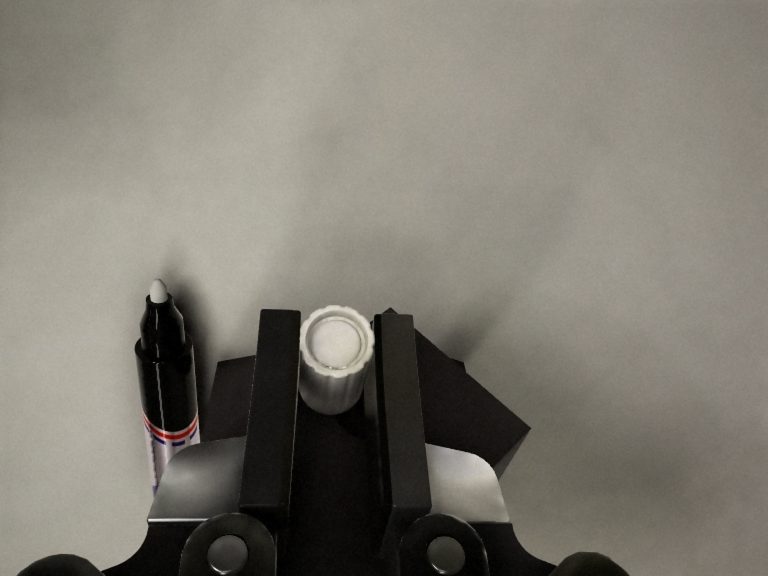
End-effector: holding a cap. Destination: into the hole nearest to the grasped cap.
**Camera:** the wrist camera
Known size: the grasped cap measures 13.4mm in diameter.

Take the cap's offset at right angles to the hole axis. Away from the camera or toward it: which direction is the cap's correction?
Toward the camera.

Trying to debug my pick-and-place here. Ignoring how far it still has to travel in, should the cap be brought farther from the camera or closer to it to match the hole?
Closer

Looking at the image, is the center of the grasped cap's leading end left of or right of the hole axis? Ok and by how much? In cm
left, 0.84 cm

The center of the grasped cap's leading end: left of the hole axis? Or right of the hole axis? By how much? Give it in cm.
left, 0.84 cm

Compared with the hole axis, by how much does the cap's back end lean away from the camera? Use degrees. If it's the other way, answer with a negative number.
-16

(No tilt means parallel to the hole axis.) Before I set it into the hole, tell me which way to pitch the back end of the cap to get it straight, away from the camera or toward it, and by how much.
Away from the camera by 16°
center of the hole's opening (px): (367, 408)
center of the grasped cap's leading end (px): (330, 382)
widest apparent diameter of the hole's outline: 68 px
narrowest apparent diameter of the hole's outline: 60 px
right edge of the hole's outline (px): (401, 413)
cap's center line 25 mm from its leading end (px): (336, 344)
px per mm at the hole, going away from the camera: 4.3
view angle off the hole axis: 30 degrees
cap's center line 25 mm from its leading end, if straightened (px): (340, 309)
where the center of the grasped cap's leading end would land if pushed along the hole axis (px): (330, 390)
